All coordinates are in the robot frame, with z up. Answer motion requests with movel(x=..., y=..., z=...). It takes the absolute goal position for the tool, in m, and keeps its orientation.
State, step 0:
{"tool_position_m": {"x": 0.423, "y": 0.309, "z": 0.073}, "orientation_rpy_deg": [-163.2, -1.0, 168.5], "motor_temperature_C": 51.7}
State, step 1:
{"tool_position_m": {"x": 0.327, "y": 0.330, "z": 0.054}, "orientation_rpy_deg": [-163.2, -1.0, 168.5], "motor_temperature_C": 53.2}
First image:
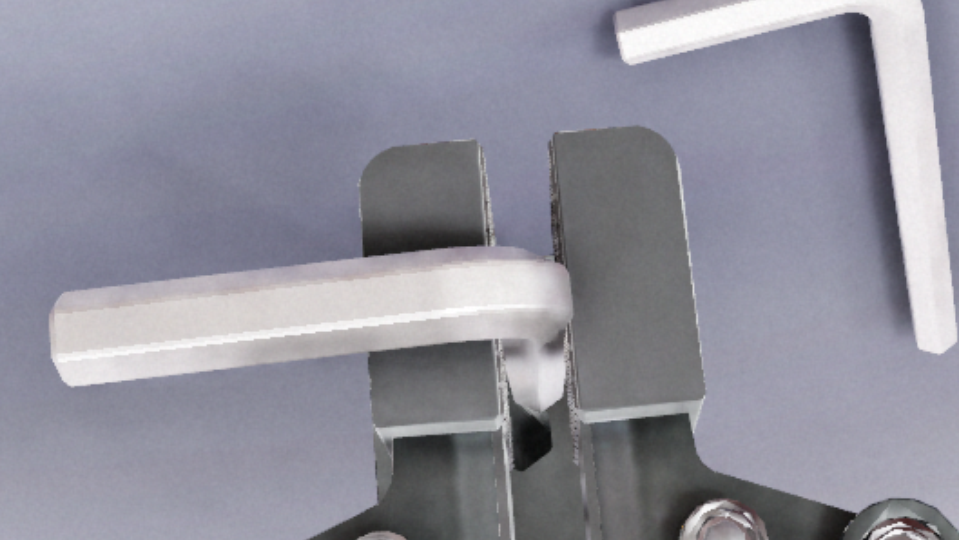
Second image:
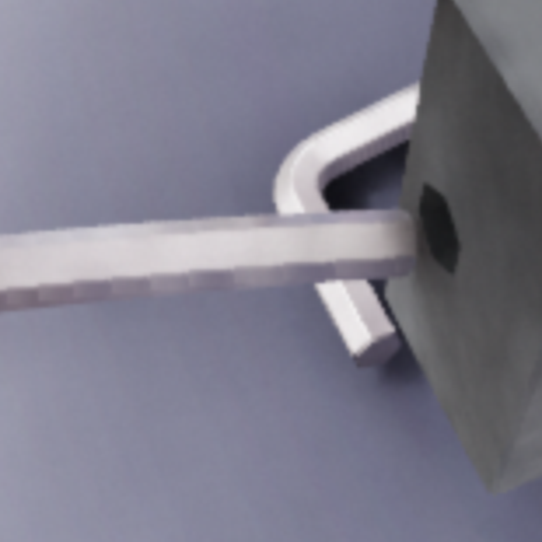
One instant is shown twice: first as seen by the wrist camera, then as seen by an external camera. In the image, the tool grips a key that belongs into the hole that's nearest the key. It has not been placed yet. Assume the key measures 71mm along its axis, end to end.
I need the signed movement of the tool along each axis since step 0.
{"x": -0.096, "y": 0.021, "z": -0.019}
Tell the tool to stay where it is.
movel(x=0.327, y=0.330, z=0.054)
